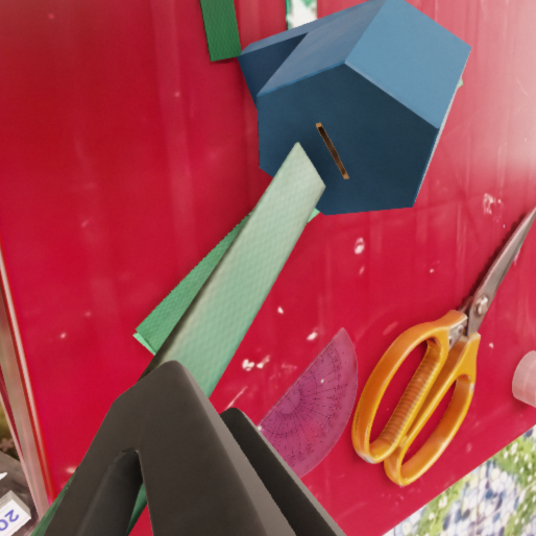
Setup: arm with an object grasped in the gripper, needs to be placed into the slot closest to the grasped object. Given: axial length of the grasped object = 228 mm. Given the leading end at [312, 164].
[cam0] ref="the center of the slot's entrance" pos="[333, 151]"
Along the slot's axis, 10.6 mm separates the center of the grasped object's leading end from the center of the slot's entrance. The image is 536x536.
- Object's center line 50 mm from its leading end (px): [220, 309]
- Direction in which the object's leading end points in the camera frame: [0.55, -0.68, 0.49]
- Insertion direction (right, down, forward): [0.53, -0.68, 0.50]
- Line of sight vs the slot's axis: 41 deg
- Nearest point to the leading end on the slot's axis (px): [319, 175]

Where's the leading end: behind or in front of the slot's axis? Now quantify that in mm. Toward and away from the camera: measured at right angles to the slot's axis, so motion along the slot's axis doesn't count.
In front, 2.4 mm

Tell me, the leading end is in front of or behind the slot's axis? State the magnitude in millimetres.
In front, 2.4 mm

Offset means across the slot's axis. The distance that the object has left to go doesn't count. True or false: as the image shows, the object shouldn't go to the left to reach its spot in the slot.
True

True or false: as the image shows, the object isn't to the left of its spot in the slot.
False

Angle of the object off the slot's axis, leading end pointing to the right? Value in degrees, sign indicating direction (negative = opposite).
+1
